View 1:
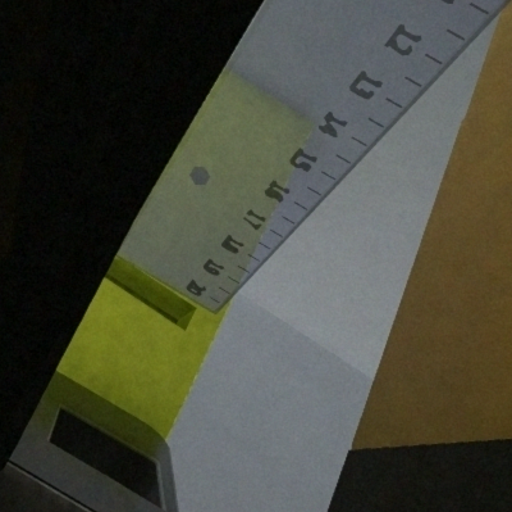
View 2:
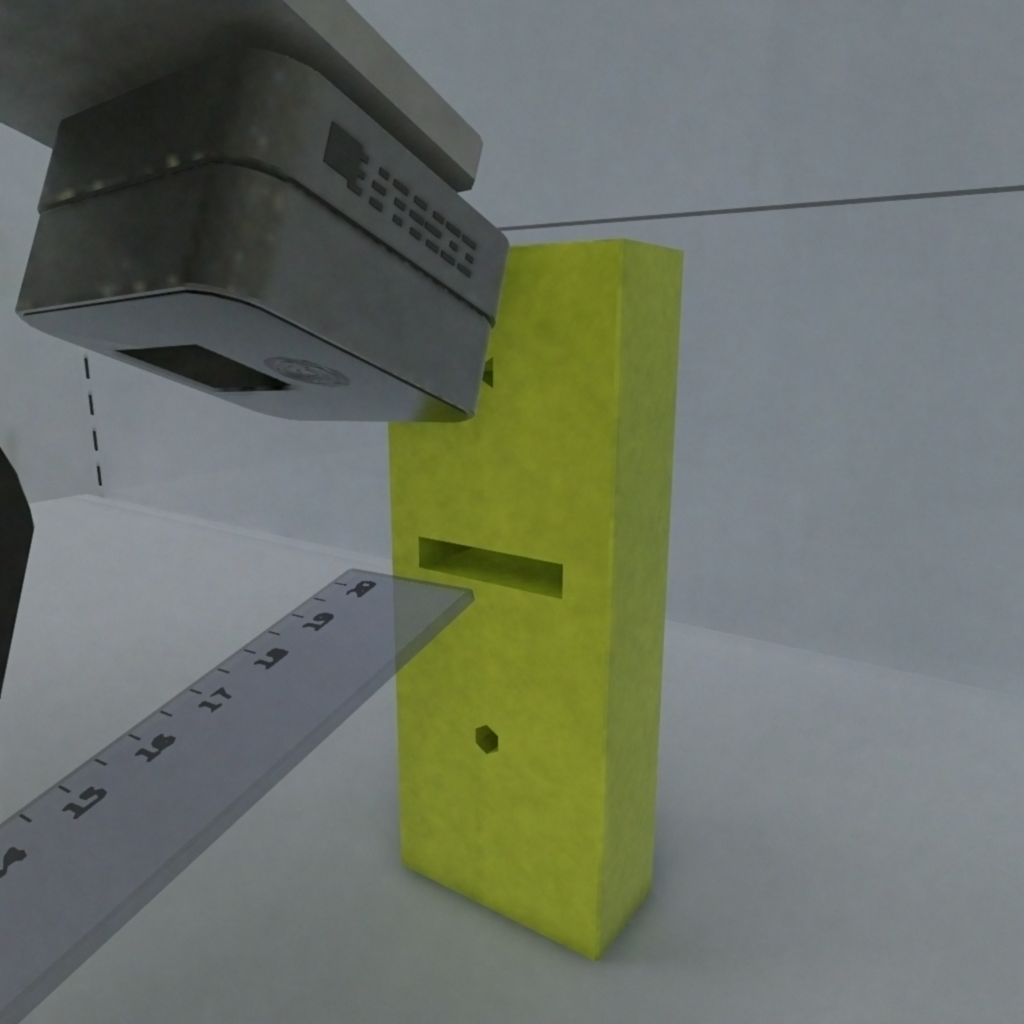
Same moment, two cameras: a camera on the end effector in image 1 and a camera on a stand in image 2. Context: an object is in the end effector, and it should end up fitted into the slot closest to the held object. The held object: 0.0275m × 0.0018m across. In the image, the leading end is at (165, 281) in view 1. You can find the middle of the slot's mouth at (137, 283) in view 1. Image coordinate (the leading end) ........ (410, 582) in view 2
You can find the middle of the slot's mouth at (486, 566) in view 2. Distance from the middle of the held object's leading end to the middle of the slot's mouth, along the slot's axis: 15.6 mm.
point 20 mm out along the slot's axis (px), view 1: (154, 265)
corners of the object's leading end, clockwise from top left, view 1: (115, 248), (218, 308), (215, 315), (112, 254)
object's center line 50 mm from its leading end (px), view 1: (260, 156)
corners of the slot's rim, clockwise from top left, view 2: (418, 536), (563, 564), (562, 599), (419, 567)
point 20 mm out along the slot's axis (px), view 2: (412, 595)
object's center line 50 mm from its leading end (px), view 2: (152, 792)
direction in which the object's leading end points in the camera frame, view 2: [0.54, -0.45, 0.72]
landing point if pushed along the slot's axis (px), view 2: (467, 560)
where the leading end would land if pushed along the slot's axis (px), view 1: (151, 294)
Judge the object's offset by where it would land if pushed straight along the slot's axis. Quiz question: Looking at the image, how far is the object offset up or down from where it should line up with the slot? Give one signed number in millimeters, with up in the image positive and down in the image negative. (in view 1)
-2.3 mm
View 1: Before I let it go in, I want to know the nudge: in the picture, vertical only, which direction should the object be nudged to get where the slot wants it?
Up
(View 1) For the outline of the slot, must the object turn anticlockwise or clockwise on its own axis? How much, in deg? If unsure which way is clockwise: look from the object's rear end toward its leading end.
clockwise, 3 deg
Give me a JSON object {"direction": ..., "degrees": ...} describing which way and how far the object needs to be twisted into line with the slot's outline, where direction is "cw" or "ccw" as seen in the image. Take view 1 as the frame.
{"direction": "cw", "degrees": 3}
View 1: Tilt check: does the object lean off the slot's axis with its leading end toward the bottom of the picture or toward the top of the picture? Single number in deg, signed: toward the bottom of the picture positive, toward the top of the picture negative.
14
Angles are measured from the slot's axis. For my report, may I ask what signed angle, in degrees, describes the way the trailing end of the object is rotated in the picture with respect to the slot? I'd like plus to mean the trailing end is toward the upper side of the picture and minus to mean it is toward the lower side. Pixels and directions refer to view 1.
+14°
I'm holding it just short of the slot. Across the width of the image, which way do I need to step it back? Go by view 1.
To the left.
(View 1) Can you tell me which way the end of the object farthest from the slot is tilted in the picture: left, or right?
Right
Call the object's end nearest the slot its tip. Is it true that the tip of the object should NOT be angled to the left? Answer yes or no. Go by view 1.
yes
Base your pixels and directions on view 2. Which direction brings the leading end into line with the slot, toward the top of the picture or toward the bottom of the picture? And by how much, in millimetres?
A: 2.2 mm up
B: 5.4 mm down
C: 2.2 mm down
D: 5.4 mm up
C
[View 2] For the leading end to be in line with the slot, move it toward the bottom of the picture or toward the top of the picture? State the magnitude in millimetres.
down, 2.2 mm
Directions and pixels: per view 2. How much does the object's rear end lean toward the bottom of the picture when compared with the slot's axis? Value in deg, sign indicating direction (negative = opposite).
15
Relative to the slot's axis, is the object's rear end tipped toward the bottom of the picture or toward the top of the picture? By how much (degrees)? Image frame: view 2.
down, 15 deg
